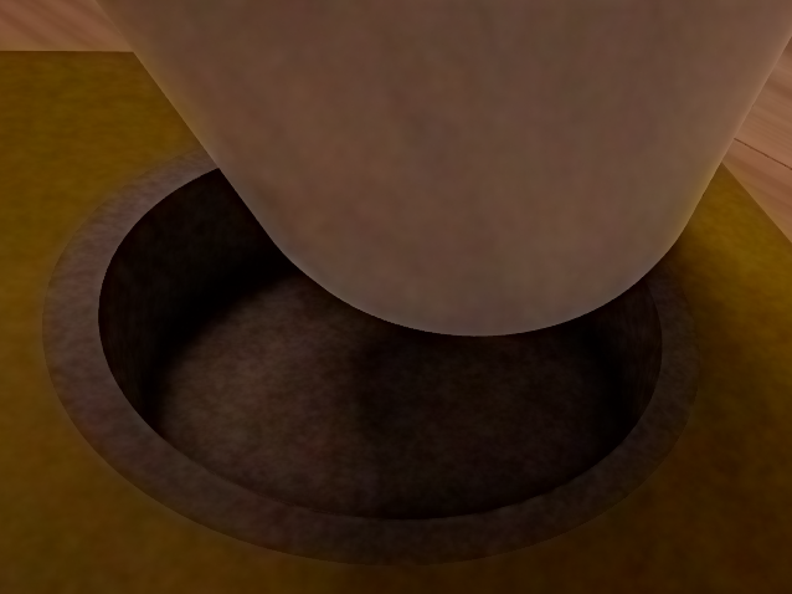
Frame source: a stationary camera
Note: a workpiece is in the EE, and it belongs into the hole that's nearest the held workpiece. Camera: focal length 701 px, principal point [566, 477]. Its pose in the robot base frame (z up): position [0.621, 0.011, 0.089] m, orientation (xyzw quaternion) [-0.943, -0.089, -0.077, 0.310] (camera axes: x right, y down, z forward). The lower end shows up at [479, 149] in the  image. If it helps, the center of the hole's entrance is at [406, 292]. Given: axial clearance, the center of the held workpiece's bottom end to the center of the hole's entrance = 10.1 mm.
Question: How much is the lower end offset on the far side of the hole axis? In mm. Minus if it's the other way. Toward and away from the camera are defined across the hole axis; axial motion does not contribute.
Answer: 19.5
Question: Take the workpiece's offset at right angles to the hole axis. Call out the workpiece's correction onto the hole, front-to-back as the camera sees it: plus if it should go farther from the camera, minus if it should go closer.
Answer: -19.5 mm
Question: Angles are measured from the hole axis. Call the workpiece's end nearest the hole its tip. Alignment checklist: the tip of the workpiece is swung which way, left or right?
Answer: right
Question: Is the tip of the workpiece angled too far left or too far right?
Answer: Too far right
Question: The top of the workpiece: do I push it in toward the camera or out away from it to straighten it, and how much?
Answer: Out away from the camera, 15 degrees
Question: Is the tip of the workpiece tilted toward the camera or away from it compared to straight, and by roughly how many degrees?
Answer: Away from the camera, 15°
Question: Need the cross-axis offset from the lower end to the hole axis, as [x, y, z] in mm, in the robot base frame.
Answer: [-4.6, -20.7, 0.0]
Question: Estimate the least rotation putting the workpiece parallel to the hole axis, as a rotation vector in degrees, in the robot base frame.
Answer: [-16, 6, 0]
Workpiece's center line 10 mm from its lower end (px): [475, 86]
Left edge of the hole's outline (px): [111, 257]
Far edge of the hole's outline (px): [422, 146]
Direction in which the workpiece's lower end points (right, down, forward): [-0.07, 0.35, 0.94]
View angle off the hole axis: 49°
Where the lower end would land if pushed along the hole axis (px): [472, 212]
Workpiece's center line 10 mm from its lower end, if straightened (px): [487, 75]
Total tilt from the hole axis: 17°
